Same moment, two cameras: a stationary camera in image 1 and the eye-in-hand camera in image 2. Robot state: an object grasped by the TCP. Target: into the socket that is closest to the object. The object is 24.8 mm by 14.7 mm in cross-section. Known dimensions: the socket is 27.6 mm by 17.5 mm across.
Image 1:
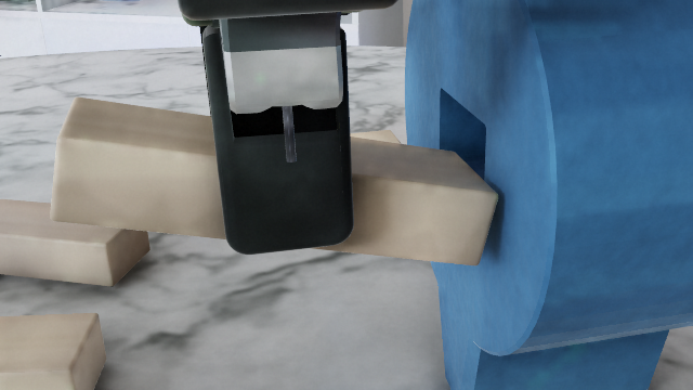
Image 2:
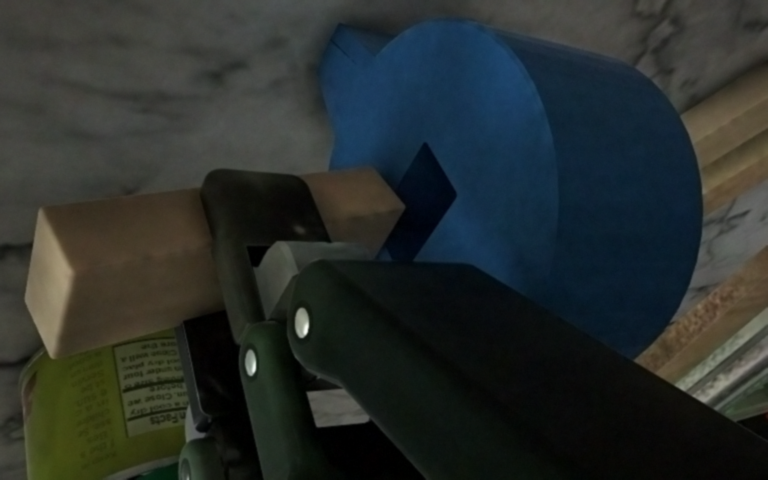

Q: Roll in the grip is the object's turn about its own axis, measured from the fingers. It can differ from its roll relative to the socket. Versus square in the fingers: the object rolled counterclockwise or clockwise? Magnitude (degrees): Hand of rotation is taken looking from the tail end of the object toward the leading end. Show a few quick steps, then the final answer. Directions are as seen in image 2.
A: Across its leading end, its midline runs from (352, 201) to (385, 243)
Square in the fingers, that would run from (352, 200) to (385, 243)
So it's rolled about 2° counterclockwise
Answer: counterclockwise, 2°
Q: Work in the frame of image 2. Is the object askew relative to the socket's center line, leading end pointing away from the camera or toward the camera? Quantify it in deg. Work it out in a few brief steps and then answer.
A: If it were straight, the object would be seen about 58° from end-on
It's seen about 48° from end-on
Its tail end leans 58 - 48 = 10° toward the camera, so its leading end points away from the camera
Answer: away, 10°
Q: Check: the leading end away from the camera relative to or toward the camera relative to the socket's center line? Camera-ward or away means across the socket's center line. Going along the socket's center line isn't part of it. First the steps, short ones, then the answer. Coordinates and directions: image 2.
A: Image 2: leading end at (368, 221), socket at (412, 210)
Image 1: leading end at (467, 206), socket at (460, 145)
Let g be the gap along the axis, d the offset away from image 2's camera, and s the offset downward in image 2
s ≈ 3.1 mm
In image 2 it looks 10.7 mm out along the axis: 0.81 g + 0.59 d - 0.01 s = 10.7
In image 1 it looks 11.9 mm across the axis (down is positive): 0.91 d - 0.41 s = 11.9
Solving: g = 2.7 mm, d = 14.5 mm
Answer: away
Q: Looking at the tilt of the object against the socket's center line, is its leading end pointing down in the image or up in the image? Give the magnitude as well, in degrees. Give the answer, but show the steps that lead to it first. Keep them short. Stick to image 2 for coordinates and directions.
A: Leading end at (368, 221)
50 mm back along its center line: (182, 259)
If it were straight, that would be at (162, 215)
The difference has a component of 41.8 px down in the image
At about 4.99 px/mm, that's 41.8 / 4.99 = 8.4 mm
Its tail end leans asin(8.4 / 50) = 10° that way, so its leading end points up in the image
Answer: up, 10°
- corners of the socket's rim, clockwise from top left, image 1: (440, 86), (486, 125), (483, 210), (439, 161)
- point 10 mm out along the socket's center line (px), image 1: (413, 150)
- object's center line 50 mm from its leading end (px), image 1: (211, 173)
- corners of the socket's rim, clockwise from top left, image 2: (425, 140), (458, 195), (400, 278), (374, 223)
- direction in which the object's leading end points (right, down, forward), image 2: [0.71, -0.16, 0.68]
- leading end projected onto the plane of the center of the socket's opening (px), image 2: (378, 222)
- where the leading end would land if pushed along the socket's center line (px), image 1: (480, 204)
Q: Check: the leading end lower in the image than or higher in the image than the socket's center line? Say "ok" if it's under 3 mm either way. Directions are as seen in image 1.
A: lower
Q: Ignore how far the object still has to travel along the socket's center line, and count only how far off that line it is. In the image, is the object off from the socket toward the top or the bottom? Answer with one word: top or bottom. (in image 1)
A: bottom
